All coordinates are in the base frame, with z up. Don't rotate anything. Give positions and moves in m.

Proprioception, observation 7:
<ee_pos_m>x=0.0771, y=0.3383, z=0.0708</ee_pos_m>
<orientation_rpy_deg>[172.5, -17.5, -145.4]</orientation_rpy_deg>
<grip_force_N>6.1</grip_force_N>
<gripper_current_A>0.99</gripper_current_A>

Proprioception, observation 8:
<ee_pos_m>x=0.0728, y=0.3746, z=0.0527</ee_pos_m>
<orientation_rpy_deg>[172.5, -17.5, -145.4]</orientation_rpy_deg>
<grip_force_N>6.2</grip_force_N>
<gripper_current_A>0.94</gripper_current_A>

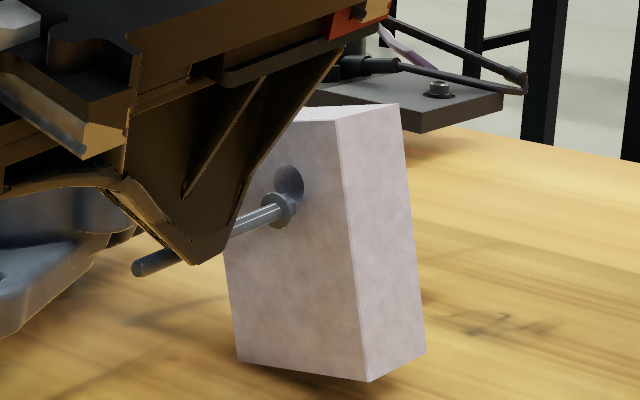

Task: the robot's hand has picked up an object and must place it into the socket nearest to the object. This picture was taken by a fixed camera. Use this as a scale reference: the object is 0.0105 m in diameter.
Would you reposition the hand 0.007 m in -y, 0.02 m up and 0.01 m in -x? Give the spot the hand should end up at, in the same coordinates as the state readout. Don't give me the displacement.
x=0.0628, y=0.3676, z=0.0727

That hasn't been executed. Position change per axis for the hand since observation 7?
x=-0.0043, y=0.0363, z=-0.0181
